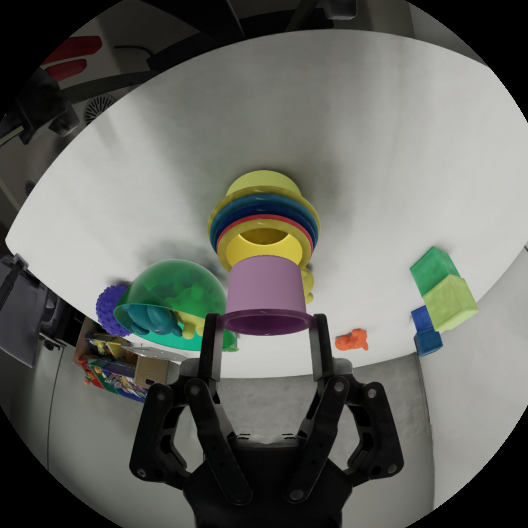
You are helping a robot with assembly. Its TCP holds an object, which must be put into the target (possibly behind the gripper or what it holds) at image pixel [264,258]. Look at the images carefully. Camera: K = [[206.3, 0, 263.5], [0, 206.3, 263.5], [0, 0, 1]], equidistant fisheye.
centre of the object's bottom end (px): (265, 272)
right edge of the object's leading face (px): (298, 271)
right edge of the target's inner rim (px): (303, 258)
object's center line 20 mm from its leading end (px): (265, 299)
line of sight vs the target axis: 49 degrees
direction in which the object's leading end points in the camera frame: [0.00, -0.86, 0.51]
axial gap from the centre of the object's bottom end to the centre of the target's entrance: 8.6 mm
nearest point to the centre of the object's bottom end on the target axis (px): (264, 268)
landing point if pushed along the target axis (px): (265, 262)
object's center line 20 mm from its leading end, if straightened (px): (265, 297)
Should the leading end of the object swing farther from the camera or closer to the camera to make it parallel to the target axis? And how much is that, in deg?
8 degrees farther
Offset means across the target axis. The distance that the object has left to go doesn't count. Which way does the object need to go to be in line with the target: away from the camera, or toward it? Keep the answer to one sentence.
It needs to go toward the camera.
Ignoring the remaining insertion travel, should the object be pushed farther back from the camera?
No.
